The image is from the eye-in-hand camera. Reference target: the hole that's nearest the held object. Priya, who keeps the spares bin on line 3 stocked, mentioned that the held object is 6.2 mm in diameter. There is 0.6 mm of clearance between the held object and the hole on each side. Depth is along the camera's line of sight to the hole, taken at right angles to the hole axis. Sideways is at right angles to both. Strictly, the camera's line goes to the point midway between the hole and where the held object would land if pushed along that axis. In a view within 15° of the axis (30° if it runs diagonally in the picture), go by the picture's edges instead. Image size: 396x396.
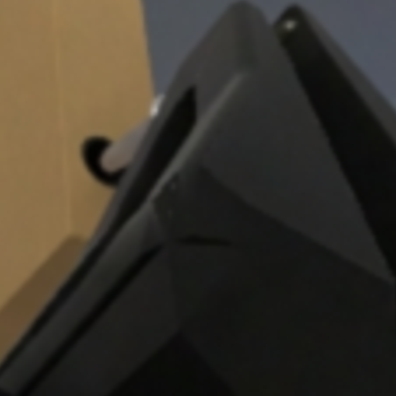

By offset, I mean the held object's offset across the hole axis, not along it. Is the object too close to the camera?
Yes.

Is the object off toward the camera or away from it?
toward

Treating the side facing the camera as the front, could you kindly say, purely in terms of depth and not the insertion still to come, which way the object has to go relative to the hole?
Toward the back

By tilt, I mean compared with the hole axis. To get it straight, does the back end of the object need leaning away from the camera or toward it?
Away from the camera

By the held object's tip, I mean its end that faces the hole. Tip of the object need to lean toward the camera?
Yes

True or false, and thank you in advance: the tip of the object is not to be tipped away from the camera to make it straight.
True
